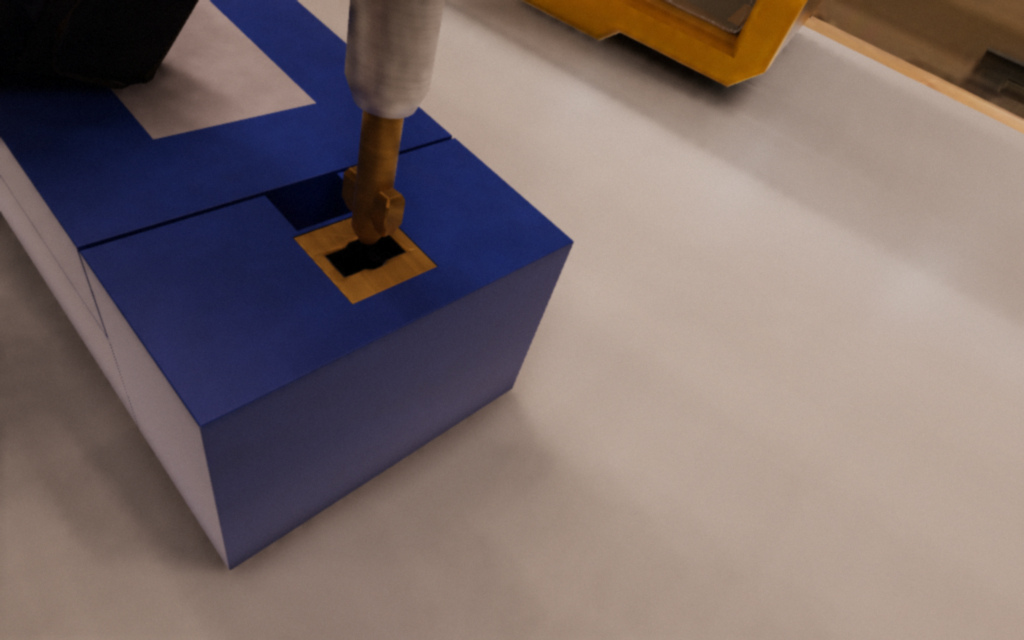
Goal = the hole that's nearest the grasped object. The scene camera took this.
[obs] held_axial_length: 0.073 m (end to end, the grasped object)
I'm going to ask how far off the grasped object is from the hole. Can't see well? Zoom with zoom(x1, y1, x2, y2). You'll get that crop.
zoom(130, 10, 490, 370)
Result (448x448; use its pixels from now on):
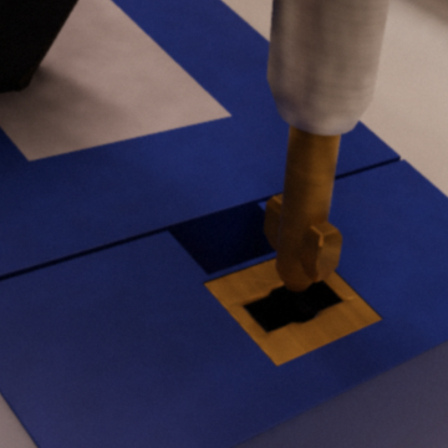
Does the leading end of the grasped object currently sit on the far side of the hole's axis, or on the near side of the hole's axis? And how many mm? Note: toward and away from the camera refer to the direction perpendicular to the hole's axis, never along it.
1 mm to the near side
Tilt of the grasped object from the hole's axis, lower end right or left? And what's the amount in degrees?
1° left
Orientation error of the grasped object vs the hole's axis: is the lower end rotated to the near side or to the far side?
Near side
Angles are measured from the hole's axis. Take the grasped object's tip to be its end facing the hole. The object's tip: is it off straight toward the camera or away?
Toward, by 5°.
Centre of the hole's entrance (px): [294, 301]
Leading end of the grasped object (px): [295, 286]
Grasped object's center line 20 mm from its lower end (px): [312, 156]
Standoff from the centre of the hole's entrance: 3 mm
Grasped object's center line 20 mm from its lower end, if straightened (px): [308, 163]
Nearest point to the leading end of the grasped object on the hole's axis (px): [296, 283]
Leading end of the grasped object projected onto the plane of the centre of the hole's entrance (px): [294, 303]
